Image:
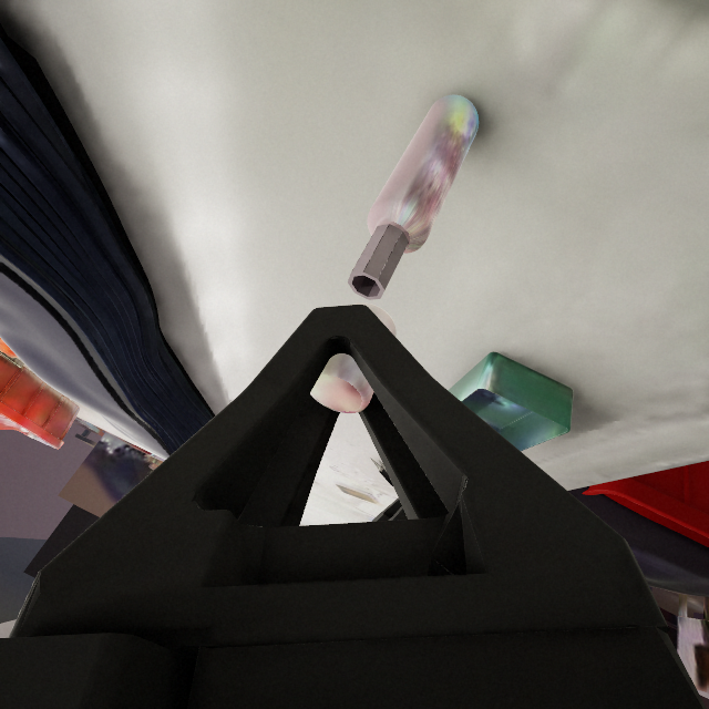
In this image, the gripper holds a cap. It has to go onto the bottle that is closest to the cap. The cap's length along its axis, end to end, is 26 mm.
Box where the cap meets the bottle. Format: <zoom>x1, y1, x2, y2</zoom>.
<zoom>260, 210, 480, 430</zoom>
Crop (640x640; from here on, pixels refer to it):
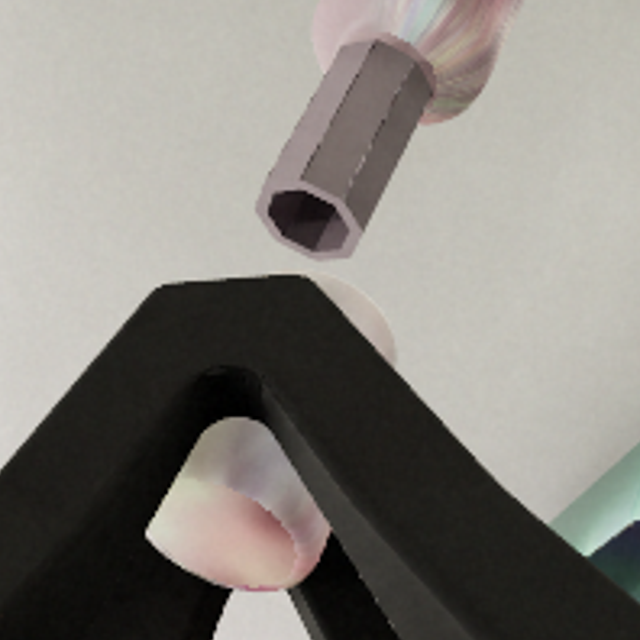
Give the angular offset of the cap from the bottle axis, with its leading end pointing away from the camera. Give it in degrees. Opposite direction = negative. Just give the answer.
+12
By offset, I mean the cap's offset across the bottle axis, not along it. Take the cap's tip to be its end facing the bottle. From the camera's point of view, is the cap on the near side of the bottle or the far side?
The near side.
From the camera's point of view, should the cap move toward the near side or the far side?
Toward the far side.
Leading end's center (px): (316, 332)
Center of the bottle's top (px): (307, 221)
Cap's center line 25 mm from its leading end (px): (223, 526)
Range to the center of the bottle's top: 13.0 cm
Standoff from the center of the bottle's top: 16.6 mm
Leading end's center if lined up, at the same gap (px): (246, 337)
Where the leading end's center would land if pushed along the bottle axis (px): (376, 210)
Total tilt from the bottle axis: 12°
